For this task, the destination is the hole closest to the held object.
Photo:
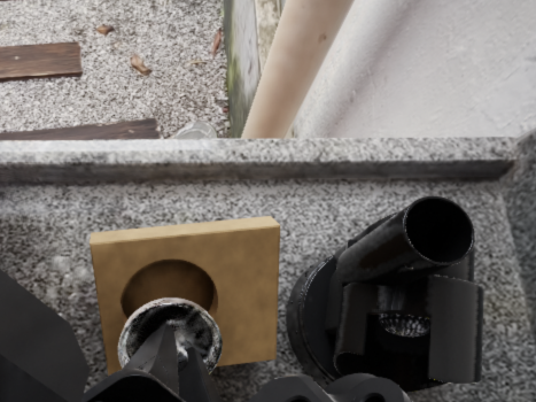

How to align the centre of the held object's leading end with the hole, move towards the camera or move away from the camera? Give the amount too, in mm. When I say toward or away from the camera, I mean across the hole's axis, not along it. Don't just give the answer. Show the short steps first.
Leading end at (168, 339), hole at (169, 304)
Gap along the axis ≈ 19.1 mm
Pushed straight in, it lands at (164, 318)
Its miss has a component of 12.5 px away from the camera
Scale that way ≈ 1.85 px/mm
Offset = 12.5 / 1.85 = 6.8 mm
=> towards, 6.8 mm

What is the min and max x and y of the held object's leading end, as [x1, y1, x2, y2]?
[120, 296, 216, 379]

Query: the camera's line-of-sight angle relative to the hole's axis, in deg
28°

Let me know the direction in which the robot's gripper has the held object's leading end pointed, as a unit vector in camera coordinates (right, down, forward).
[-0.13, -0.39, 0.91]

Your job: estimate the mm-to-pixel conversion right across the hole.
2.1
